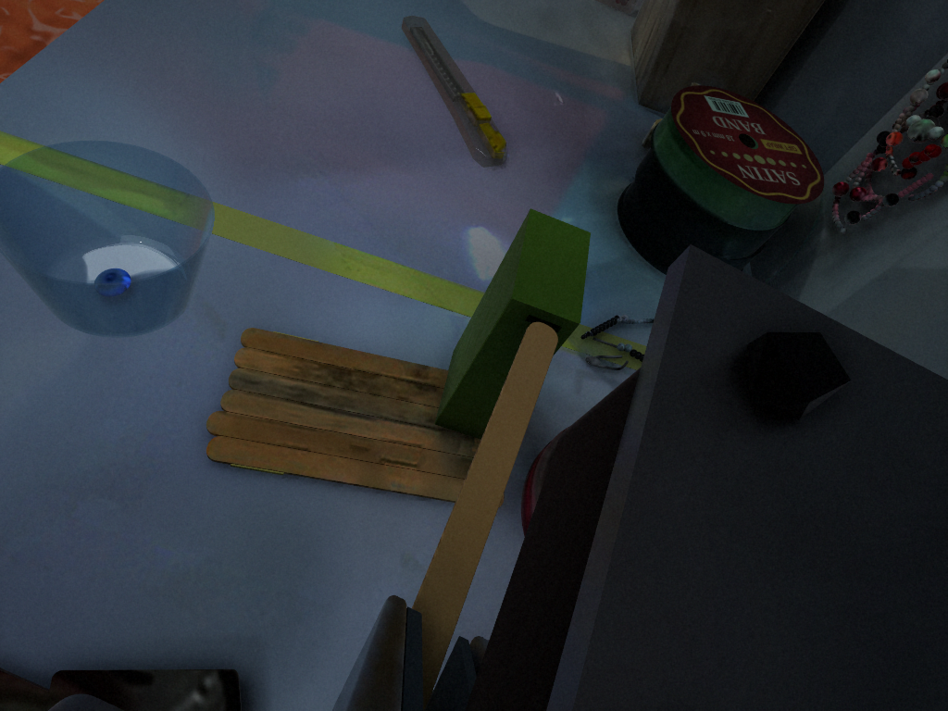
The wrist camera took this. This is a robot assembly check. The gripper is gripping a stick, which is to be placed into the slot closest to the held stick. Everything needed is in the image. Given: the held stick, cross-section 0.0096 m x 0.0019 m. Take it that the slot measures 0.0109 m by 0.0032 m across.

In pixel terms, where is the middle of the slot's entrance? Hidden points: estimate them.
(543, 323)
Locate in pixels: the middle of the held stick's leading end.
(545, 326)
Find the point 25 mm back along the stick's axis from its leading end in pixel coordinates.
(520, 392)
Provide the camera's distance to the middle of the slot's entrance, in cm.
17.4 cm
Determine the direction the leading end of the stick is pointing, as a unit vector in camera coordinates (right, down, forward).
[0.34, -0.73, 0.59]
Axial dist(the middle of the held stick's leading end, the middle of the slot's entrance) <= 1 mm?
no
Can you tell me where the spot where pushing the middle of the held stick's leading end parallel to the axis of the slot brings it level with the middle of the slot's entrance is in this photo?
(547, 315)
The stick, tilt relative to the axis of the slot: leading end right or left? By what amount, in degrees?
9.0° right
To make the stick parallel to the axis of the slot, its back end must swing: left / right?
right
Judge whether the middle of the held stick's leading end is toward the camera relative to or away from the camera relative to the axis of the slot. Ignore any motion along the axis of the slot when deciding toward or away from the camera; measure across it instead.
toward
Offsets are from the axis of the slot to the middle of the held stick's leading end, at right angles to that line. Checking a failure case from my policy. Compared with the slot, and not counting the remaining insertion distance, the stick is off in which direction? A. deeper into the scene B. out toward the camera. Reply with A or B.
B
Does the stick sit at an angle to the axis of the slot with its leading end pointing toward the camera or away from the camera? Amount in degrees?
2.7° away
